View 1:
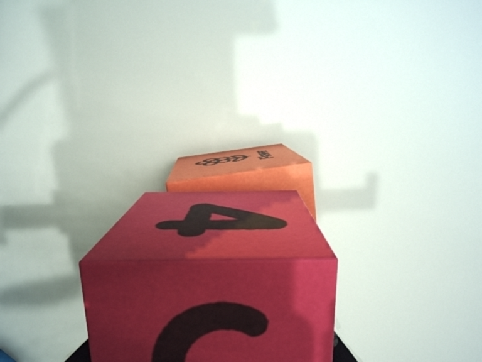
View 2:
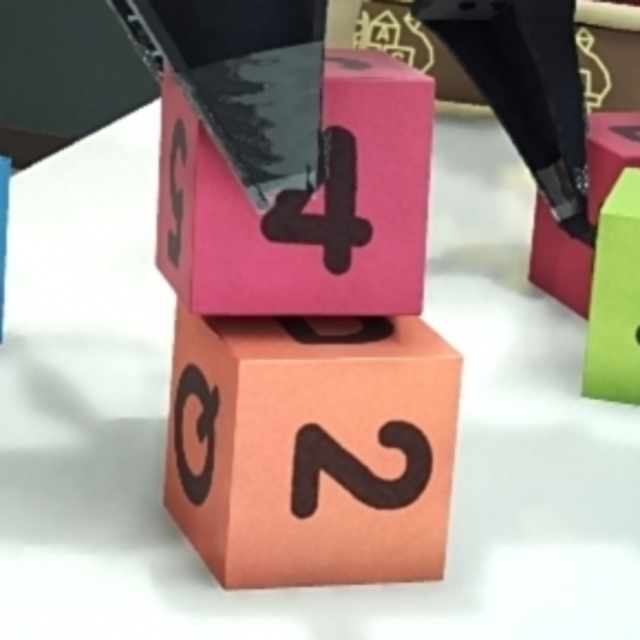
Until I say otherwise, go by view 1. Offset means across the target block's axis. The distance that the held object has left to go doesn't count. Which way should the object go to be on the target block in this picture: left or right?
right

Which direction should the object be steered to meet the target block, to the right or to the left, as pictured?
It should be steered to the right.

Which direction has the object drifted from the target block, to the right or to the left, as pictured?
It has drifted to the left.

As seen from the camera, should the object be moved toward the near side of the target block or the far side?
near

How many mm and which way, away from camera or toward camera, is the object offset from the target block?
4.0 mm away from the camera.

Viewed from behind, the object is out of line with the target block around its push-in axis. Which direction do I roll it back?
Counterclockwise

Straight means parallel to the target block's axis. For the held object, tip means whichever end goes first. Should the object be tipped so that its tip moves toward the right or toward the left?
Its tip should move toward the left.

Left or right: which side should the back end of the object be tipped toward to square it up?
Right
